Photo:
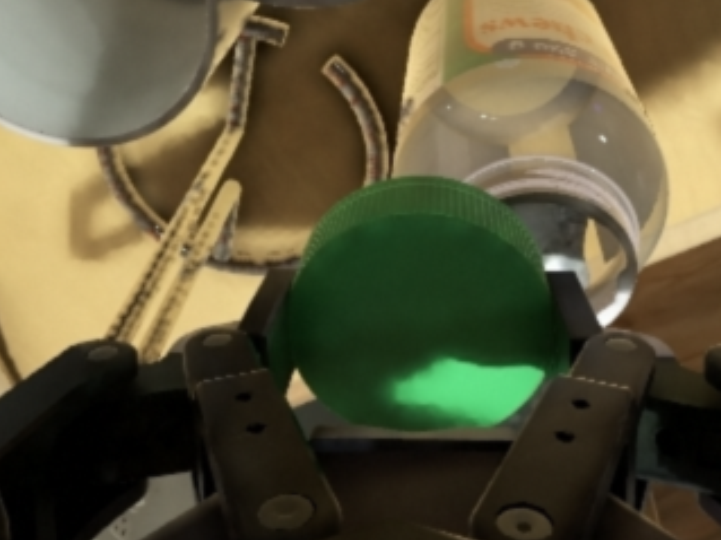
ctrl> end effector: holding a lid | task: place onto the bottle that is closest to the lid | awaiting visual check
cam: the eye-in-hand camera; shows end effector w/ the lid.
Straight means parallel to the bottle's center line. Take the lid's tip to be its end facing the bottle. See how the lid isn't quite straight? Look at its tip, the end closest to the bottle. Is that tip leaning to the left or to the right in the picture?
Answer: Left
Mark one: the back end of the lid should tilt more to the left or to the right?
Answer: left
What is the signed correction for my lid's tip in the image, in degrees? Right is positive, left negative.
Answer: 2°
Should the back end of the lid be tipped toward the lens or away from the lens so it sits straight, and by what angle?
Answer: Away from the lens, 7°
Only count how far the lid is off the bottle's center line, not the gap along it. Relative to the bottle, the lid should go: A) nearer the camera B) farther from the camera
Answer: B
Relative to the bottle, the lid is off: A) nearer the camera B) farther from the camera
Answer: A
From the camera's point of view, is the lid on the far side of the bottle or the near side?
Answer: The near side
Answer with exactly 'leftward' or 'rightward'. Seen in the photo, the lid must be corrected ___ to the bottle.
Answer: rightward
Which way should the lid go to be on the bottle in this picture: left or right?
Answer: right
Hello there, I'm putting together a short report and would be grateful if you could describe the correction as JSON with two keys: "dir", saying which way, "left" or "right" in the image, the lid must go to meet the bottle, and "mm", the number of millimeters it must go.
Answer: {"dir": "right", "mm": 28.4}
